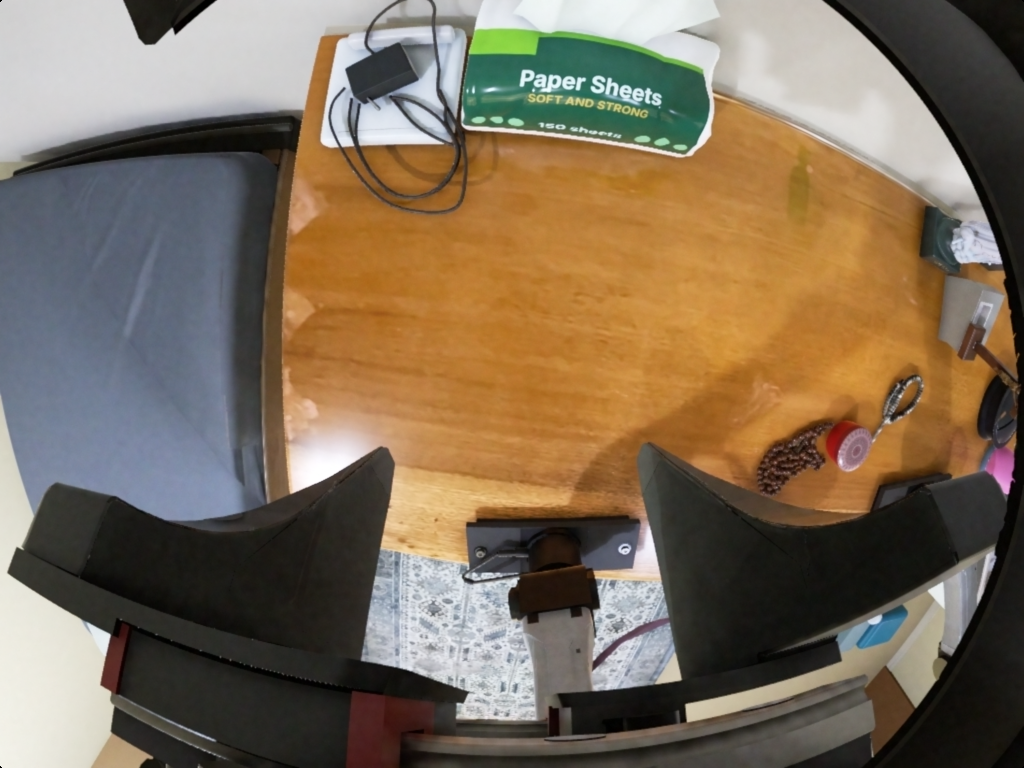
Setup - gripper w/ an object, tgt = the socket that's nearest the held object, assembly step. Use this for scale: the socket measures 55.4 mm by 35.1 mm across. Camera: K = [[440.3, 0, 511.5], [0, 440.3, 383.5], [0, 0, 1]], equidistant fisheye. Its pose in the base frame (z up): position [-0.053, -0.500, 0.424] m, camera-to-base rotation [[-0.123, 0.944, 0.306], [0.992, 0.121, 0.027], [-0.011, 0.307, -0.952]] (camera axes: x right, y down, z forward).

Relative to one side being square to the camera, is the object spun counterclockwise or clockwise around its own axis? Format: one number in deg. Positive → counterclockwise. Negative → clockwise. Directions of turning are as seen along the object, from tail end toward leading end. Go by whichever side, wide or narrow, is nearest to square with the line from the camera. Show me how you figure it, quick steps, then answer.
Across its leading end, its midline runs from (962, 356) to (975, 323)
Square to the camera, that would run from (959, 354) to (978, 325)
So it's rolled about 19° counterclockwise
Answer: 19

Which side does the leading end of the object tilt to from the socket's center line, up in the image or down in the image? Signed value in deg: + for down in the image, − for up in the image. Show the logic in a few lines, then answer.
Leading end at (969, 340)
50 mm back along its center line: (989, 359)
If it were straight, that would be at (990, 360)
The difference has a component of 0.3 px up in the image
At about 0.69 px/mm, that's 0.3 / 0.69 = 0.4 mm
Its tail end leans asin(0.4 / 50) = 0° that way
Answer: 0

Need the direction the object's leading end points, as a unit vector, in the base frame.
[-0.31, 0.06, -0.95]

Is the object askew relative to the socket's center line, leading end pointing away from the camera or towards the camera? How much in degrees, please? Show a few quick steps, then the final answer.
If it were straight, the object would be seen about 61° from end-on
It's seen about 57° from end-on
Its tail end leans 61 - 57 = 4° towards the camera, so its leading end points away from the camera
Answer: 4 deg away

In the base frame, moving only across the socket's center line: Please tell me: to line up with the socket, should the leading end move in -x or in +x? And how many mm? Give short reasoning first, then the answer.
Move down in the image ≈ -31.3 mm, along [0.94, -0.14, -0.32]
Move away from the camera ≈ 6.0 mm, along [0.13, 0.99, -0.05]
x: -31.3 × 0.94 + 6.0 × 0.13 = -28.6 mm
Answer: 28.6 mm -x

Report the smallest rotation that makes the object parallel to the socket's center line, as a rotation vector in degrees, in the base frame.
[-4, 1, 1]
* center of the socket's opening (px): (979, 322)
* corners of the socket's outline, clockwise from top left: (980, 304), (991, 306), (977, 339), (966, 338)
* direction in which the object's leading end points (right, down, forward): [0.11, -0.58, 0.81]
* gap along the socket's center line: 3.5 mm
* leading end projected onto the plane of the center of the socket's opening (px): (967, 338)
